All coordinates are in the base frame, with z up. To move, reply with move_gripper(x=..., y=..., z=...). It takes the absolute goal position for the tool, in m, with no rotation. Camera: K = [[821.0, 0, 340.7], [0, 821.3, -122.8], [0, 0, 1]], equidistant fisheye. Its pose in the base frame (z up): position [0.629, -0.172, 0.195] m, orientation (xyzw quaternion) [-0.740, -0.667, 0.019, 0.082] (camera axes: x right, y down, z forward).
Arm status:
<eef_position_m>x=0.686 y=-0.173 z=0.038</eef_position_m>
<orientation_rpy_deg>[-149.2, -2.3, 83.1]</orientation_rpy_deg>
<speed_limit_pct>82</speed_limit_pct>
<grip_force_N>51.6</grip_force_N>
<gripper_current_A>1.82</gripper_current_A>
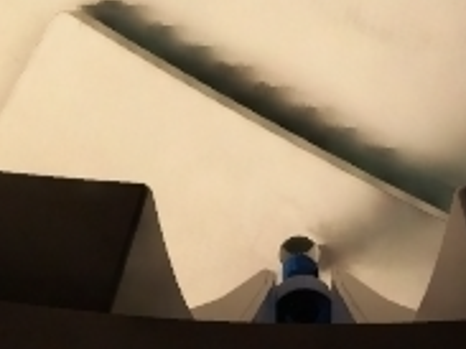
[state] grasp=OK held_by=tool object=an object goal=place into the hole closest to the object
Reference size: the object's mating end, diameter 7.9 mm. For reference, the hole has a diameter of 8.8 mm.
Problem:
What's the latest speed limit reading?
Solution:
82%

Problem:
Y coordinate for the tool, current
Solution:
-0.173

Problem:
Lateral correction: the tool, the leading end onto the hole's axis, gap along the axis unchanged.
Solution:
move_gripper(x=0.684, y=-0.173, z=0.038)
